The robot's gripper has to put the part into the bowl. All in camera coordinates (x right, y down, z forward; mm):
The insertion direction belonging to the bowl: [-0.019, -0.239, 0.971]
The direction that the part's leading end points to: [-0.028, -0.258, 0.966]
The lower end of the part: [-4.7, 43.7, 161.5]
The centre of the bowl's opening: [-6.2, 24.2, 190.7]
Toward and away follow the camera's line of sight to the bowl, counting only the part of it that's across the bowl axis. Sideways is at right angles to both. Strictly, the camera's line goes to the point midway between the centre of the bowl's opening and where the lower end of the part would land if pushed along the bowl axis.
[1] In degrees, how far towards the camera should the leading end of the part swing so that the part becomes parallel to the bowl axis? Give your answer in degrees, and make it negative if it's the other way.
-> -1.1
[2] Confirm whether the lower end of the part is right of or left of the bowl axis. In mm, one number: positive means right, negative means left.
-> +1.3
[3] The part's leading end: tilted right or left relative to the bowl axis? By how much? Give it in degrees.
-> left, 0.6 degrees
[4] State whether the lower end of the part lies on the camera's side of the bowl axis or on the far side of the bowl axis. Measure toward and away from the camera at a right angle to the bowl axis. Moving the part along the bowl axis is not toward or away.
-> far side
